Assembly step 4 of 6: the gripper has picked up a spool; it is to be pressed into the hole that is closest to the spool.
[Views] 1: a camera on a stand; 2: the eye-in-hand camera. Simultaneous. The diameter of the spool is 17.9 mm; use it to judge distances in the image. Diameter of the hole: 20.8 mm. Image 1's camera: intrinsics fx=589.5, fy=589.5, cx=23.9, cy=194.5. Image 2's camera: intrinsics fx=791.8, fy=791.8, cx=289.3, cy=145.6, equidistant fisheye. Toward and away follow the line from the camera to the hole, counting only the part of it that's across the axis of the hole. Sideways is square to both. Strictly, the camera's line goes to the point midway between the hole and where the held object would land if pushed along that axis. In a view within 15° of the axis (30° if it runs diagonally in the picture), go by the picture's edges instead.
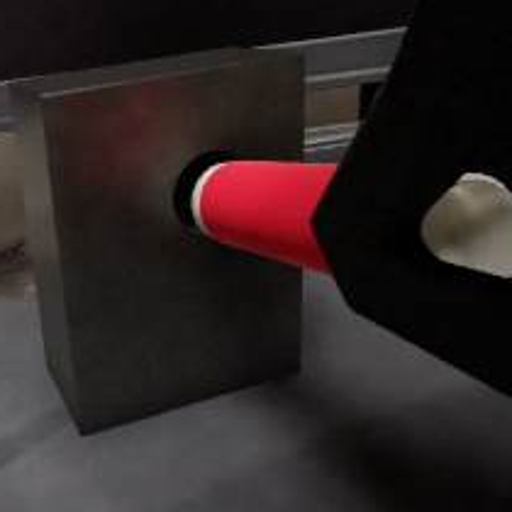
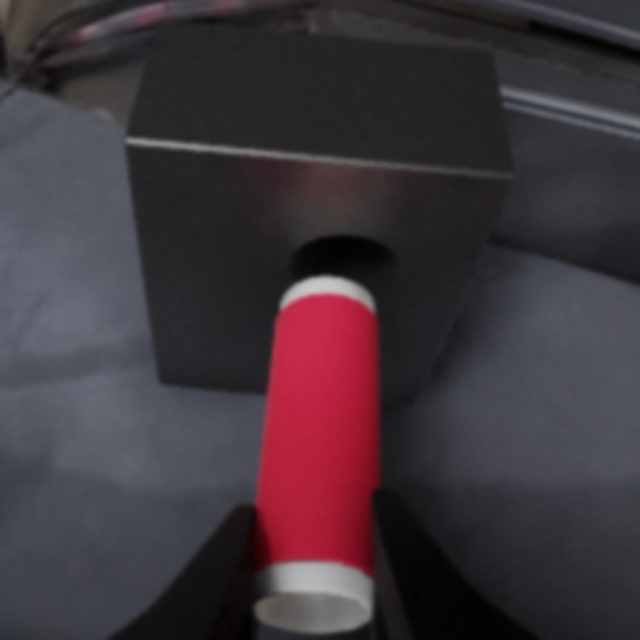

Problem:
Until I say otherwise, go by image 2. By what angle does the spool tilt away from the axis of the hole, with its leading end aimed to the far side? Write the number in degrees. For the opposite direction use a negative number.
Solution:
11
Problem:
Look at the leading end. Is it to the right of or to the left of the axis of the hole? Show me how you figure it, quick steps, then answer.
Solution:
Leading end at (328, 308), hole at (344, 268)
Gap along the axis ≈ 10.0 mm
Pushed straight in, it lands at (330, 263)
Its miss has a component of 14.3 px left
Scale that way ≈ 5.37 px/mm
Offset = 14.3 / 5.37 = 2.7 mm
Answer: left
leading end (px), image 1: (226, 201)
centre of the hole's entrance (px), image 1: (213, 193)
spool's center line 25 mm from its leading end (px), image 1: (300, 213)
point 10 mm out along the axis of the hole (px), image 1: (238, 205)
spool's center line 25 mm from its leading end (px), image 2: (322, 422)
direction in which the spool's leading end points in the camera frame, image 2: [0.07, -0.57, 0.82]
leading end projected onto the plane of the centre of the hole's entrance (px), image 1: (202, 189)
